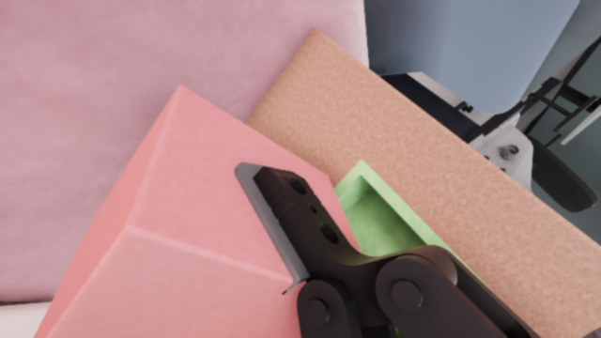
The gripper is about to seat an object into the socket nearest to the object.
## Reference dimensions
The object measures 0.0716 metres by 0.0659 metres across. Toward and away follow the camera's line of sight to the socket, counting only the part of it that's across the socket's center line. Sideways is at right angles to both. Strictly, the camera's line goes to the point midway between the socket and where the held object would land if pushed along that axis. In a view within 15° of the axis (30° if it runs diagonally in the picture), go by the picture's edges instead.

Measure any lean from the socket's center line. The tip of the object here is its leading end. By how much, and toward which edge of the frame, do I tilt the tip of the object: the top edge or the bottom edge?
26° toward the top edge
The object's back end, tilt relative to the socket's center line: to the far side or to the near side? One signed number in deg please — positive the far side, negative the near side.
7
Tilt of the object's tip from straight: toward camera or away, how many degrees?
Toward, 7°
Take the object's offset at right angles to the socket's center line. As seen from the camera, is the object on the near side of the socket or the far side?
far
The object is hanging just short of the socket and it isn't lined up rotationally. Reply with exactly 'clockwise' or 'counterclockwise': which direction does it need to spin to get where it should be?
counterclockwise
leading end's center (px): [291, 278]
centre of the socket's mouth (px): [354, 289]
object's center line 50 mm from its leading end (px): [179, 241]
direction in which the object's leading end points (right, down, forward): [0.74, 0.44, 0.51]
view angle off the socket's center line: 28°
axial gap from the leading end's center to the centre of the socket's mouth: 16.1 mm
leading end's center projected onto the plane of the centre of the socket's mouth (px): [312, 272]
